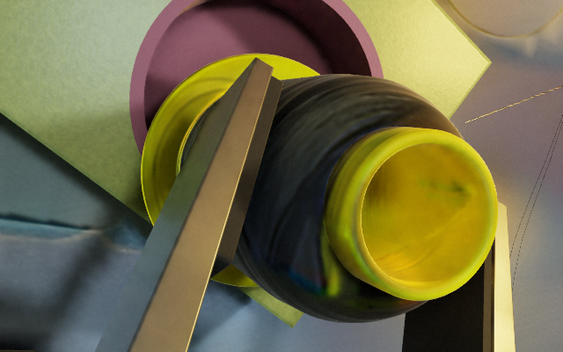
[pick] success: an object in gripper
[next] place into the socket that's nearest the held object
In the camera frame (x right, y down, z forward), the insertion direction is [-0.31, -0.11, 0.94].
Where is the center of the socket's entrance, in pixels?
[266, 104]
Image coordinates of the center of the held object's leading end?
[259, 171]
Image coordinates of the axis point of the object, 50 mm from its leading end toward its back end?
[318, 187]
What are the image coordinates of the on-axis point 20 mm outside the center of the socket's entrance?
[286, 104]
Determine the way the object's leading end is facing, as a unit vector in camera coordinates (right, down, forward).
[-0.32, -0.08, 0.95]
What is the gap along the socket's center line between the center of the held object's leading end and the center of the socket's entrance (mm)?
1.3 mm
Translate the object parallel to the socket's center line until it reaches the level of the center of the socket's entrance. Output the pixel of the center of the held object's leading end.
[258, 171]
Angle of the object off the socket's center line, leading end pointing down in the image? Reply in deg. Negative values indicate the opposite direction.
2
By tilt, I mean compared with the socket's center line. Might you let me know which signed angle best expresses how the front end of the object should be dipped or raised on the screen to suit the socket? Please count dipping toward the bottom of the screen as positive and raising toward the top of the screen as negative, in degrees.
-2°
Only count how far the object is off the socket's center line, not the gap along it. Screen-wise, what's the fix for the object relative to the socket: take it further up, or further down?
Take it further up on the screen.
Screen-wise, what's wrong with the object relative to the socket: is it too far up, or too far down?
It's too far down on the screen.
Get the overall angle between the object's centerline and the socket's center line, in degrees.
2 degrees
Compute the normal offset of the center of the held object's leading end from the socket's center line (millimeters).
21.5 mm
